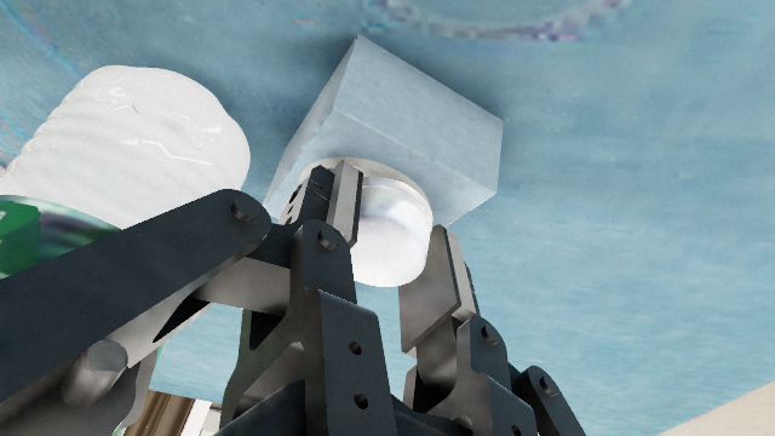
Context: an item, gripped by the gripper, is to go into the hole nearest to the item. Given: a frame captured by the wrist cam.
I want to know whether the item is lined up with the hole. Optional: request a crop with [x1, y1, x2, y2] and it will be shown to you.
[240, 130, 540, 430]
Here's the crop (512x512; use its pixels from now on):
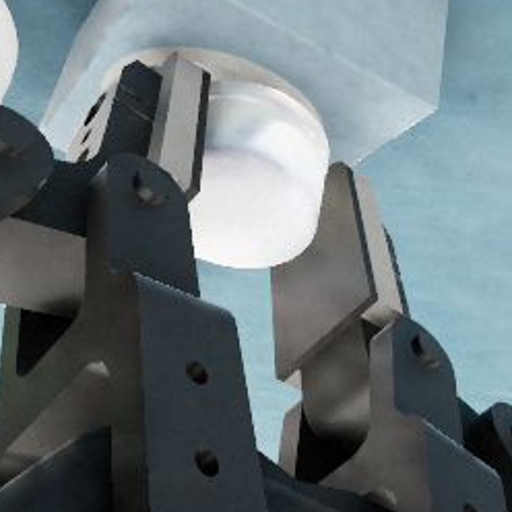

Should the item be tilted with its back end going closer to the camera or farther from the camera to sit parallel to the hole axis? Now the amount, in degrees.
Farther, 11.4°

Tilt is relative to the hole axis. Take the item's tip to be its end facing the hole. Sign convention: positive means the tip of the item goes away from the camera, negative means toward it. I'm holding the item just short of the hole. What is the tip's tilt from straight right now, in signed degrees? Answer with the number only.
11.4

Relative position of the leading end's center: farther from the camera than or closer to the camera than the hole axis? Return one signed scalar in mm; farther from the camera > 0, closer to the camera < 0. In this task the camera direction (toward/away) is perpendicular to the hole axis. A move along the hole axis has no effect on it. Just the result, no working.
-4.7

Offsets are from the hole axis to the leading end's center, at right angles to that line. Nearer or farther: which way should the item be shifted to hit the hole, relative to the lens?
Farther

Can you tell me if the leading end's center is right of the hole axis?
Yes

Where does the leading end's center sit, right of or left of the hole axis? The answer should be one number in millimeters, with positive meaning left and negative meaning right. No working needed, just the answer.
-7.3

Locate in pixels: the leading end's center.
(247, 138)

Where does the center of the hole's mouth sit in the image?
(211, 121)

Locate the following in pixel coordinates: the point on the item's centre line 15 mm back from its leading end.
(232, 199)

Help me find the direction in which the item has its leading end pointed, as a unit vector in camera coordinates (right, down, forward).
[0.18, -0.71, 0.69]

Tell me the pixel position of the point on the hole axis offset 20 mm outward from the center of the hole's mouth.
(187, 213)

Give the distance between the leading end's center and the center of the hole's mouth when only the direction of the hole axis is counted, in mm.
4.7 mm

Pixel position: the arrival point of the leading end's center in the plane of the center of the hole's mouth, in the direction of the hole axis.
(252, 118)

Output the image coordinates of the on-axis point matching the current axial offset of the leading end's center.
(206, 142)
